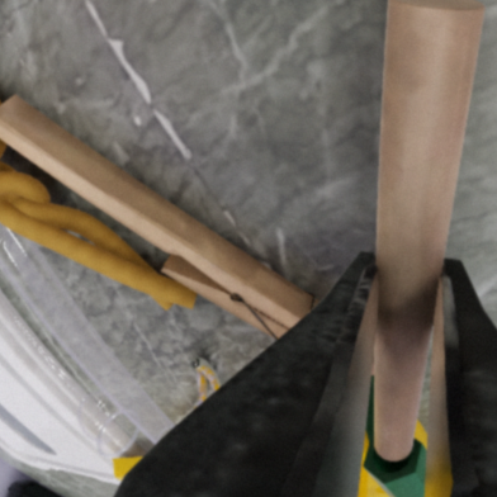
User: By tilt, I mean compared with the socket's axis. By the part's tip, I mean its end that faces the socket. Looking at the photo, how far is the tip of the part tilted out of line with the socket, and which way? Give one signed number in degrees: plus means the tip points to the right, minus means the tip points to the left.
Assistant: -18°

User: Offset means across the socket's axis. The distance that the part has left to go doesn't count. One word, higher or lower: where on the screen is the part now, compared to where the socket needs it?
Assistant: higher

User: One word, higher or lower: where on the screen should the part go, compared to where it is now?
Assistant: lower

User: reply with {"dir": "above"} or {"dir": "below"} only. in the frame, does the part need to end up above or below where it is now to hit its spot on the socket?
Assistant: {"dir": "below"}

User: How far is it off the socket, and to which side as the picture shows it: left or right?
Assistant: 2 mm to the right
